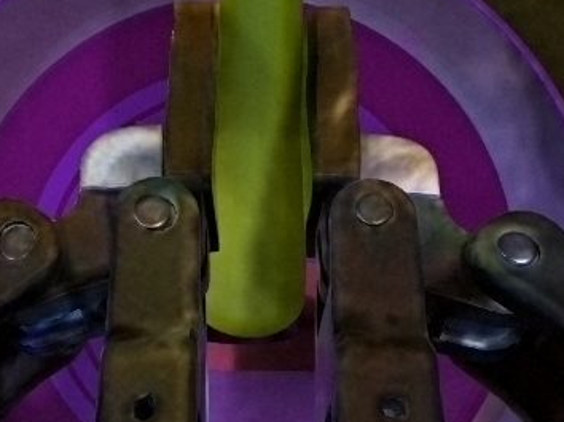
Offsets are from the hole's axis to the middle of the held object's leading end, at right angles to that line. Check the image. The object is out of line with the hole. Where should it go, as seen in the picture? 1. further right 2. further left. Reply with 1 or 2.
2

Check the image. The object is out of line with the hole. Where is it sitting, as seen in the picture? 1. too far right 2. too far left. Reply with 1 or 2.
1

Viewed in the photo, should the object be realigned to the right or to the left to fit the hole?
Left

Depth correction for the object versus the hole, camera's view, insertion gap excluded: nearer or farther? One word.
farther

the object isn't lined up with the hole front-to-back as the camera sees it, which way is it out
forward, toward the camera

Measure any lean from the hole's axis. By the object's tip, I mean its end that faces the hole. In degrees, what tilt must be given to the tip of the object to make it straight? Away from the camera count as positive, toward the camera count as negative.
+7°

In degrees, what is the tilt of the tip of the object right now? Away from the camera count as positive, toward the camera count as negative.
-7°
